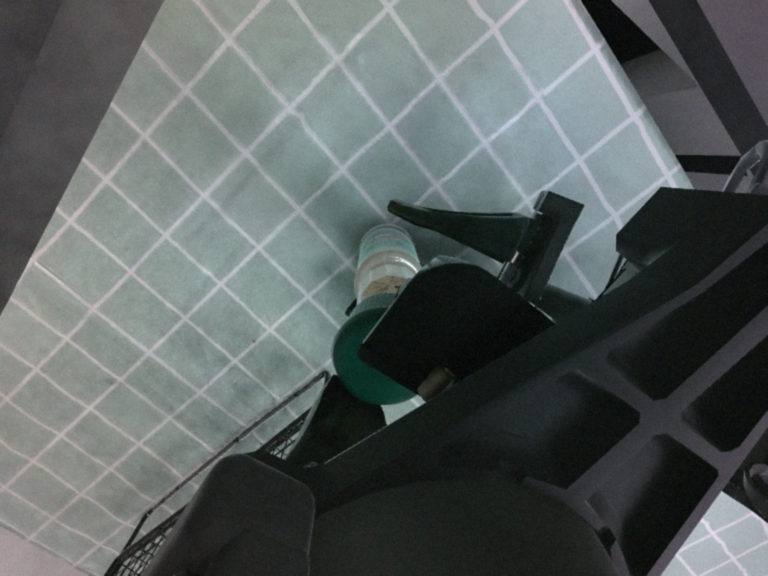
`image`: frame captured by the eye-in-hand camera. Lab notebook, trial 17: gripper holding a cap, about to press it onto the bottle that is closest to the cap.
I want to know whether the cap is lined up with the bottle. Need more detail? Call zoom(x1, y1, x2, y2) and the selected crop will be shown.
zoom(320, 230, 470, 380)
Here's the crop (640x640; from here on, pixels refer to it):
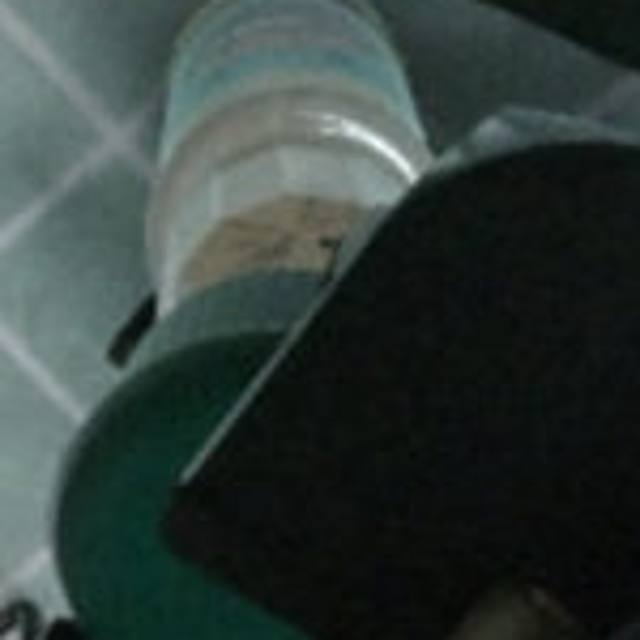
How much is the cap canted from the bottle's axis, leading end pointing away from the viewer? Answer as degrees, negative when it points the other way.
2.0
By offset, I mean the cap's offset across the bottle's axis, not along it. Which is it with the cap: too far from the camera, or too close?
Too far from the camera, 2 mm.
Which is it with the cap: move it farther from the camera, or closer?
Move it closer to the camera, 2 mm.
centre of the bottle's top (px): (304, 326)
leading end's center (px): (292, 436)
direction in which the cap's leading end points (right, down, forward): [0.05, -0.31, 0.95]
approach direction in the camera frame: [-0.02, -0.34, 0.94]
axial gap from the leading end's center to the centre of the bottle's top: 21 mm
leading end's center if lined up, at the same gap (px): (313, 415)
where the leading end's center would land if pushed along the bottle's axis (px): (286, 345)
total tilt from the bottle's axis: 4.5°
